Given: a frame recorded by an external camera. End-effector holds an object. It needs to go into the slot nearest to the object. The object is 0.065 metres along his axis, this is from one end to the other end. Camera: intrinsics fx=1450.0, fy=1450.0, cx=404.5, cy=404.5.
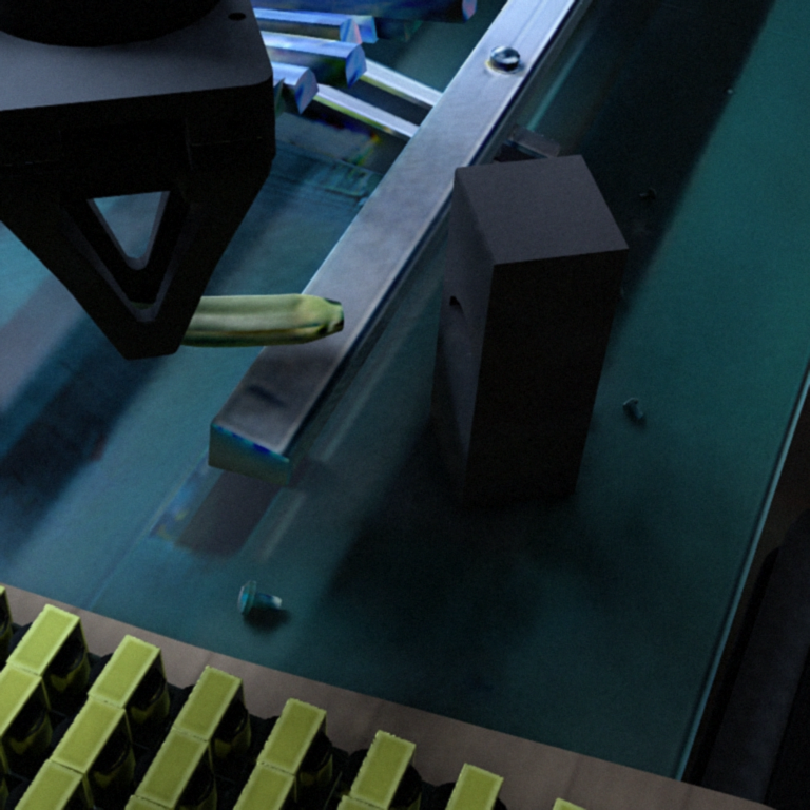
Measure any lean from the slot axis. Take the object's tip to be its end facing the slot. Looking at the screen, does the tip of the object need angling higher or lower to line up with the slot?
Higher
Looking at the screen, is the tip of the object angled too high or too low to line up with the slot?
Too low
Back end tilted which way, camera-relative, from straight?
Toward the camera.
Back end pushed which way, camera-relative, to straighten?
Away from the camera.
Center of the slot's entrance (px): [461, 321]
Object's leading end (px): [342, 313]
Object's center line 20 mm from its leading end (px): [272, 316]
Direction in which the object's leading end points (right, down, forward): [0.97, -0.06, 0.24]
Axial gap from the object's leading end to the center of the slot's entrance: 34 mm
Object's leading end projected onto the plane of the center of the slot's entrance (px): [458, 299]
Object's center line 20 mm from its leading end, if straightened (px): [272, 321]
